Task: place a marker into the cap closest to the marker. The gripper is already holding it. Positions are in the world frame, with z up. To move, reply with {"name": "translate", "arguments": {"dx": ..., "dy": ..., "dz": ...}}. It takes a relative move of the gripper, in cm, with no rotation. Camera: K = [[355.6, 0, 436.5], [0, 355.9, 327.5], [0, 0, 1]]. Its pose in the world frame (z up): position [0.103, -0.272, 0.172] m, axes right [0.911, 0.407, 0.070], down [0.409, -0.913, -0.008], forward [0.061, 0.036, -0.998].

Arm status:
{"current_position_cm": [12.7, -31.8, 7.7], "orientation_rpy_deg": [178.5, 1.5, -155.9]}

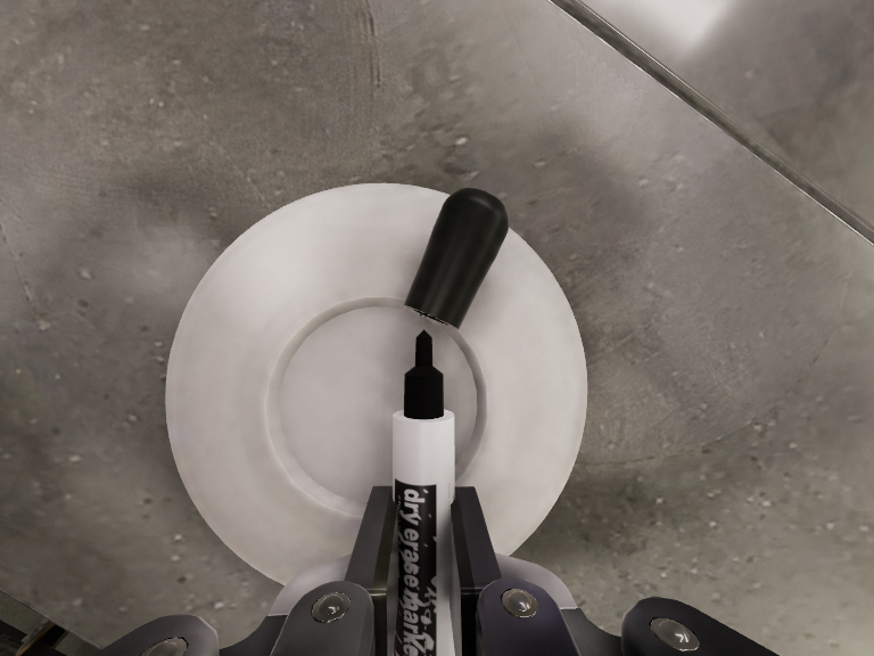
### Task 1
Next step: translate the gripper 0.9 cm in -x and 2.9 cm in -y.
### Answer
{"name": "translate", "arguments": {"dx": -0.9, "dy": -2.9, "dz": 0.0}}
